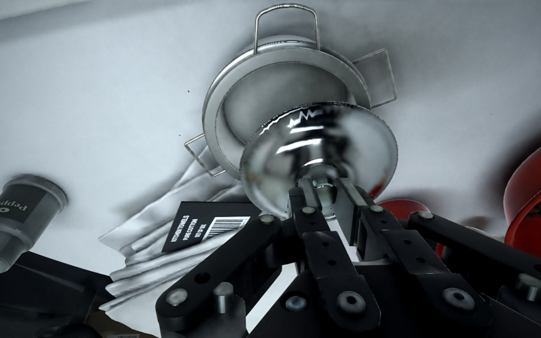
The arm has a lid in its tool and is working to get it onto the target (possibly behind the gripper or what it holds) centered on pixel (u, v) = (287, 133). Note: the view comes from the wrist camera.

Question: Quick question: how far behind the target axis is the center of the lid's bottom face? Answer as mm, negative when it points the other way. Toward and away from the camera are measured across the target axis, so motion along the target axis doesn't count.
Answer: 26
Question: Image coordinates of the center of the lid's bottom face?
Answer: (317, 172)
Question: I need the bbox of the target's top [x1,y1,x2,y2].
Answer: [204, 48, 371, 191]
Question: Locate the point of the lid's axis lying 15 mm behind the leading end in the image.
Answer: (322, 189)
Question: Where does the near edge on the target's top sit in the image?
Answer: (268, 50)
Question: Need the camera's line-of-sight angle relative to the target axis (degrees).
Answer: 34
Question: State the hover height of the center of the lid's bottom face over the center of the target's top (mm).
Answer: 11
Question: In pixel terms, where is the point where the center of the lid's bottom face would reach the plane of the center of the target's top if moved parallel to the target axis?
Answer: (315, 161)
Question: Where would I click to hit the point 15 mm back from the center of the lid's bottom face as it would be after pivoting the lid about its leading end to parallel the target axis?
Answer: (322, 189)
